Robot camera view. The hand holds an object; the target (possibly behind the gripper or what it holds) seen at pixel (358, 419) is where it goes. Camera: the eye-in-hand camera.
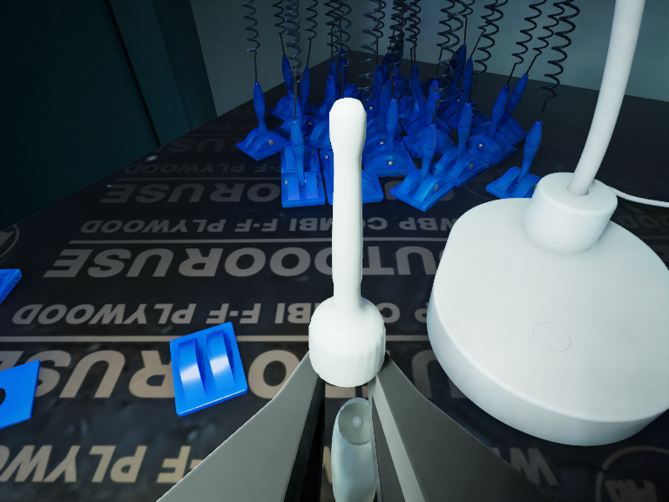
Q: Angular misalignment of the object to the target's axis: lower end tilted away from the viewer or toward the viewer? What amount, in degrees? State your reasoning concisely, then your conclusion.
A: If it were straight, the object would be seen about 32° from end-on
It's seen about 34° from end-on
Its back end leans 34 - 32 = 2° away from the viewer, so its lower end points toward the viewer
Answer: Toward, 2°

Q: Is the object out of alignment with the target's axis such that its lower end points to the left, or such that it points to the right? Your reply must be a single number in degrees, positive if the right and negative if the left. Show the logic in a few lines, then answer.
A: Lower end at (346,352)
50 mm back along its center line: (347,168)
If it were straight, that would be at (348,173)
The difference has a component of 0.9 px to the left
At about 6.53 px/mm, that's 0.9 / 6.53 = 0.1 mm
Its back end leans asin(0.1 / 50) = 0° that way
Answer: 0

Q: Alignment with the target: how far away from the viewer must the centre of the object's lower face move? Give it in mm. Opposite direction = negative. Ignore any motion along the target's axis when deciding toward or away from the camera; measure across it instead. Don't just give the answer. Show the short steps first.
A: Lower end at (346,352), target at (358,419)
Gap along the axis ≈ 48.1 mm
Pushed straight on, it lands at (346,433)
Its miss has a component of 14.2 px toward the viewer
Scale that way ≈ 3.07 px/mm
Offset = 14.2 / 3.07 = 4.6 mm
Answer: 4.6

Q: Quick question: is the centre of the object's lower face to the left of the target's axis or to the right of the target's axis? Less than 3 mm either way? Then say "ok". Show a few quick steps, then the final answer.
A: Lower end at (346,352), target at (358,419)
Gap along the axis ≈ 48.1 mm
Pushed straight on, it lands at (346,433)
Its miss has a component of 11.2 px to the left
Scale that way ≈ 3.02 px/mm
Offset = 11.2 / 3.02 = 3.7 mm
Answer: Left
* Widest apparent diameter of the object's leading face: 76 px
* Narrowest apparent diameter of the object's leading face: 65 px
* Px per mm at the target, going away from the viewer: 3.0
